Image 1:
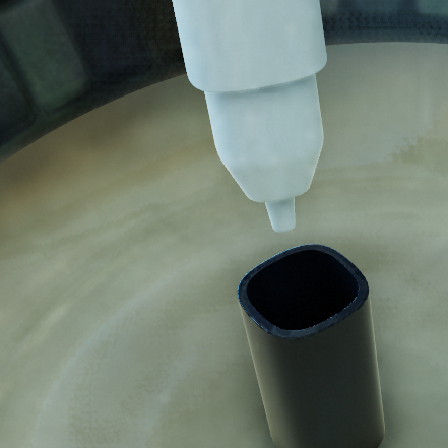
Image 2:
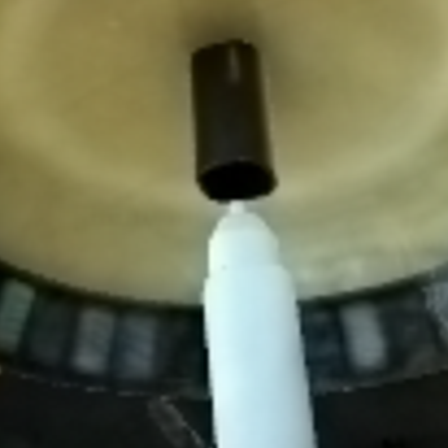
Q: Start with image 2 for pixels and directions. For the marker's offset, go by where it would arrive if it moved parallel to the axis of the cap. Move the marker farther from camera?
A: Yes
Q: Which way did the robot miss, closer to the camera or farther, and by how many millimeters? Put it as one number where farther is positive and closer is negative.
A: -4.2 mm
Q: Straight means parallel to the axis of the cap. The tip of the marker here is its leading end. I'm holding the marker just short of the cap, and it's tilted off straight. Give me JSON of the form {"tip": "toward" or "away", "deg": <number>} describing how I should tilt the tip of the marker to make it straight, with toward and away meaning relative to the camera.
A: {"tip": "toward", "deg": 11.8}
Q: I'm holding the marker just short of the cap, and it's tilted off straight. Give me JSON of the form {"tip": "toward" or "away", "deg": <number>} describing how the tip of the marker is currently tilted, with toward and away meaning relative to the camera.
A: {"tip": "away", "deg": 11.8}
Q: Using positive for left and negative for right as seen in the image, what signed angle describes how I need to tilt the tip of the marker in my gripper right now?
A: -2.4°
